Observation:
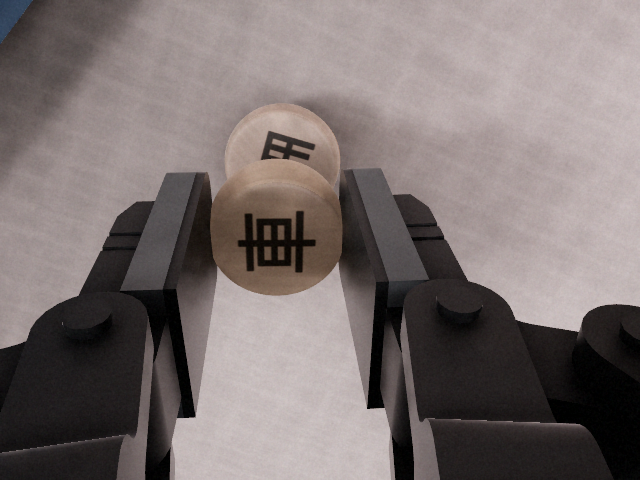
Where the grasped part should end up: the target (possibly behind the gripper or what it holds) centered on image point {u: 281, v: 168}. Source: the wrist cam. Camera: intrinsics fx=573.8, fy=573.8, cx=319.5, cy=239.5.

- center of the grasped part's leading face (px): (276, 215)
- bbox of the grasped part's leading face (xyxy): [213, 156, 339, 267]
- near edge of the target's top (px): (292, 111)
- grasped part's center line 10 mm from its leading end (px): (277, 241)

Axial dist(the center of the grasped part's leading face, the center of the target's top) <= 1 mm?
no
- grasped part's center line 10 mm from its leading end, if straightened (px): (273, 233)
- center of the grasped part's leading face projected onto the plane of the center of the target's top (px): (281, 193)
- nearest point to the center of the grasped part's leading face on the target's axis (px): (276, 187)

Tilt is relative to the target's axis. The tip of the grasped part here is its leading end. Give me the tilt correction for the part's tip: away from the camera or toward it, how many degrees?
Away from the camera, 7.8°

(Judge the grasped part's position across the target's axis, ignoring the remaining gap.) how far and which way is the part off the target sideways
1.1 mm right

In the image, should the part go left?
Yes

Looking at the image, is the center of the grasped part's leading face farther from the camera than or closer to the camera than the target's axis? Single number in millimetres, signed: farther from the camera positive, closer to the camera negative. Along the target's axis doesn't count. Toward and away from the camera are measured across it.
5.5

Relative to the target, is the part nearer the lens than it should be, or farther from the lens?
Farther
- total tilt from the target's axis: 9.5°
